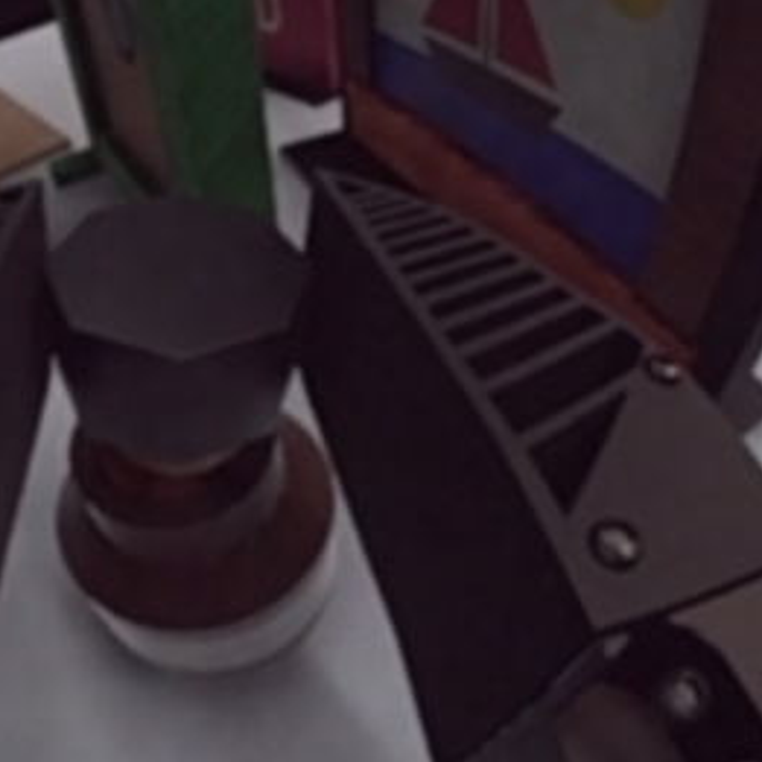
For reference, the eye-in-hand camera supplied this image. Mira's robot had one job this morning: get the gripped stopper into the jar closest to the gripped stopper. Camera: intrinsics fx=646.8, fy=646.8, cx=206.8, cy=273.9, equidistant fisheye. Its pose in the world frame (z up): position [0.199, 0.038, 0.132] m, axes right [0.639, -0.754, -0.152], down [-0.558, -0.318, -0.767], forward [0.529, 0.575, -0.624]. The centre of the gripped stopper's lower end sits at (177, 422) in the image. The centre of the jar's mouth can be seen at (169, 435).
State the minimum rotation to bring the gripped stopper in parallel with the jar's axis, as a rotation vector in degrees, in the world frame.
[-7, -8, 0]

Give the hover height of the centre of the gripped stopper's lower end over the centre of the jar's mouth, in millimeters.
7.5 mm

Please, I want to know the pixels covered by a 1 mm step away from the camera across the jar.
4.9

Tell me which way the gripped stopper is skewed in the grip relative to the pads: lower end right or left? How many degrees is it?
0 degrees

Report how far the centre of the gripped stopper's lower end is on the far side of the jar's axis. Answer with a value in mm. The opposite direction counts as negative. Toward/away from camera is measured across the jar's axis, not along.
-4.2

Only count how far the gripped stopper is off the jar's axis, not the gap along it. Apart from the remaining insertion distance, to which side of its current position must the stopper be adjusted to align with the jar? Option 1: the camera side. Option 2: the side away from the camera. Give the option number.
2

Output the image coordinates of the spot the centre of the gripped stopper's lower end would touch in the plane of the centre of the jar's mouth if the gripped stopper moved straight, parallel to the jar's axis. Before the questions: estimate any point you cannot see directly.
(186, 451)

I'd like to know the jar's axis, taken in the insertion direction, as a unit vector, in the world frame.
[0.00, 0.00, -1.00]

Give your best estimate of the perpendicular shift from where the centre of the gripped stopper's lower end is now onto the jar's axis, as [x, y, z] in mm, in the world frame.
[0.9, 4.4, 0.0]

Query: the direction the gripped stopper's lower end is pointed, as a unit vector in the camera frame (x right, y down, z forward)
[-0.03, 0.80, 0.60]

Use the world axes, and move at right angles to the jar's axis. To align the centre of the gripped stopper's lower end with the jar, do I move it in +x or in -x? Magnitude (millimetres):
+x, 0.9 mm

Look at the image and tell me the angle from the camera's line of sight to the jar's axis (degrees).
38 degrees

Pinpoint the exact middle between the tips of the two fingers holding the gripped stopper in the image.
(176, 264)

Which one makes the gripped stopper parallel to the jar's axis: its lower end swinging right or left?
right

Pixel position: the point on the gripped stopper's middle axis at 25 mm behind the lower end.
(177, 288)

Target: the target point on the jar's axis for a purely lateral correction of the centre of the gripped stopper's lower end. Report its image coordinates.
(159, 405)
